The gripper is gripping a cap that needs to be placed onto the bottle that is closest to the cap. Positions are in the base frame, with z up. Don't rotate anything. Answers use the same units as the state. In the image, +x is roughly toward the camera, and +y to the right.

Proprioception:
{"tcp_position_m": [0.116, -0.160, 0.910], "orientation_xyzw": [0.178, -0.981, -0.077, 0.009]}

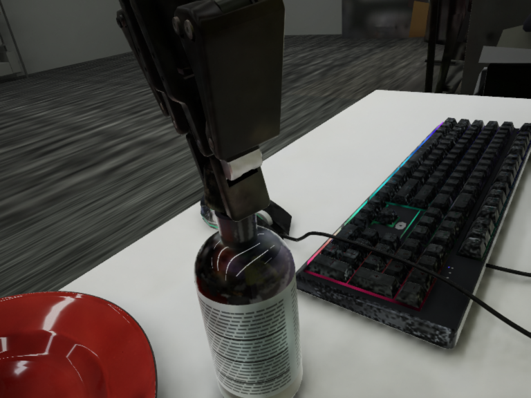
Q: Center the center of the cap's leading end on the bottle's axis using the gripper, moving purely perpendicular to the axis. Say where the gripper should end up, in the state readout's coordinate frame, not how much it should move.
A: [0.114, -0.158, 0.910]
